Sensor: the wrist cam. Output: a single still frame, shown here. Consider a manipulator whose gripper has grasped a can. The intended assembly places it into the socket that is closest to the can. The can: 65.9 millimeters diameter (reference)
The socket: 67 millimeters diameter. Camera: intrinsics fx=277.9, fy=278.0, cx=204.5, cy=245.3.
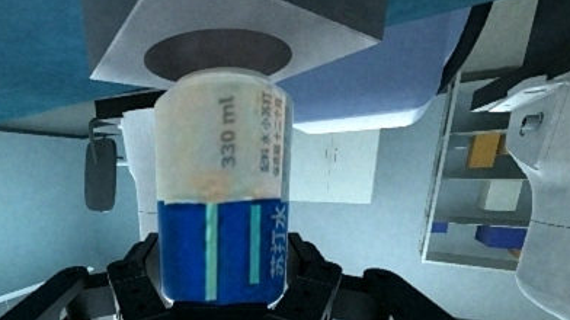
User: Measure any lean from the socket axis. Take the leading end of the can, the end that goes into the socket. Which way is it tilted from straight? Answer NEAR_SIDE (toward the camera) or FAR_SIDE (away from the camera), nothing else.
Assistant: FAR_SIDE
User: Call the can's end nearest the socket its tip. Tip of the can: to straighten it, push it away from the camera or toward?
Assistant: Toward
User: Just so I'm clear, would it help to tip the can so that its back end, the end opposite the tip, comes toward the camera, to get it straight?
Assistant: No
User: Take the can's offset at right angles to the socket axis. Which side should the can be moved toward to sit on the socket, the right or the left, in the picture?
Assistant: left
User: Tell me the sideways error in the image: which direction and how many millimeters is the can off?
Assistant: Right, 3 mm
